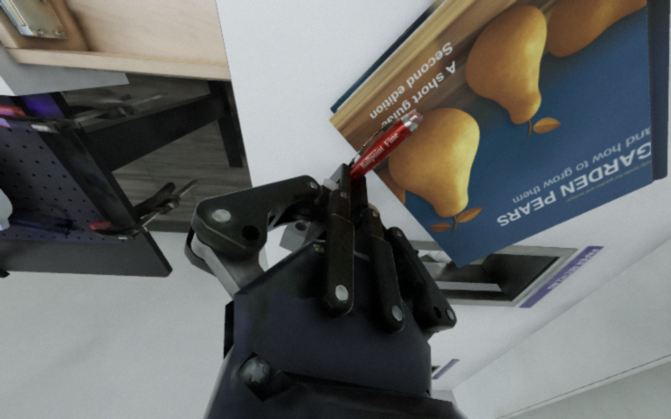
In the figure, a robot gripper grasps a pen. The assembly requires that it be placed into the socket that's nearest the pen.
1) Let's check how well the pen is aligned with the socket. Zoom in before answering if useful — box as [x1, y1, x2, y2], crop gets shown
[260, 180, 360, 280]
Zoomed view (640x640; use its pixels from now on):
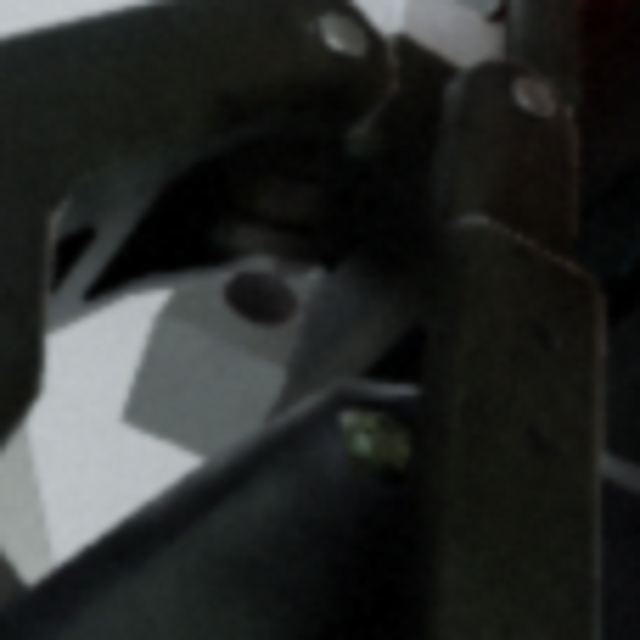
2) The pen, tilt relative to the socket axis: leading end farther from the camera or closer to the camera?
Farther
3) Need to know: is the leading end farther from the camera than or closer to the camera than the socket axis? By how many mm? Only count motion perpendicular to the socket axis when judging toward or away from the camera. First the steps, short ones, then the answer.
Leading end at (282, 268), socket at (261, 297)
Gap along the axis ≈ 3.3 mm
Pushed straight in, it lands at (276, 283)
Its miss has a component of 18.3 px farther from the camera
Scale that way ≈ 4.26 px/mm
Offset = 18.3 / 4.26 = 4.3 mm
So: Farther, 4.3 mm
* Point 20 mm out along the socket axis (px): (300, 201)
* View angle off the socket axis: 49°
